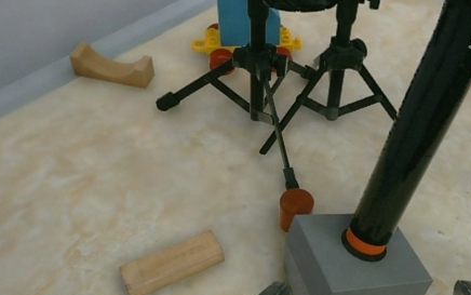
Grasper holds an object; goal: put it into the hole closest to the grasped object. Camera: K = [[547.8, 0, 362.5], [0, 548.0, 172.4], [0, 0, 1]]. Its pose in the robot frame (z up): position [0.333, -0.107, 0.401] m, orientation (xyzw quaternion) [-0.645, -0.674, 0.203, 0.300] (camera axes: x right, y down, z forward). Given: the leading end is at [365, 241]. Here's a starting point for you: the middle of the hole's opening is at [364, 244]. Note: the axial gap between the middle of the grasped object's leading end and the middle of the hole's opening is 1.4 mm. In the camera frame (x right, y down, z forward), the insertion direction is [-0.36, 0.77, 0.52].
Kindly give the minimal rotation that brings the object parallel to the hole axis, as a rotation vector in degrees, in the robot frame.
[1, 4, -1]

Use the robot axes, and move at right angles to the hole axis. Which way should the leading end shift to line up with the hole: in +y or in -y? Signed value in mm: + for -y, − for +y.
0

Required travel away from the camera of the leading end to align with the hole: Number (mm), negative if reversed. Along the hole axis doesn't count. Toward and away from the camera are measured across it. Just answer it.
-2

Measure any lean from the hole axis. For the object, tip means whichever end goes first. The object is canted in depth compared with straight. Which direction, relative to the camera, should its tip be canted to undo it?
Away from the camera
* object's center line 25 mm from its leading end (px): [377, 216]
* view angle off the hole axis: 52°
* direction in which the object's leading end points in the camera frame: [-0.36, 0.81, 0.47]
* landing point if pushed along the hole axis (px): [364, 242]
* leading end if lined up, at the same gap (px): [364, 242]
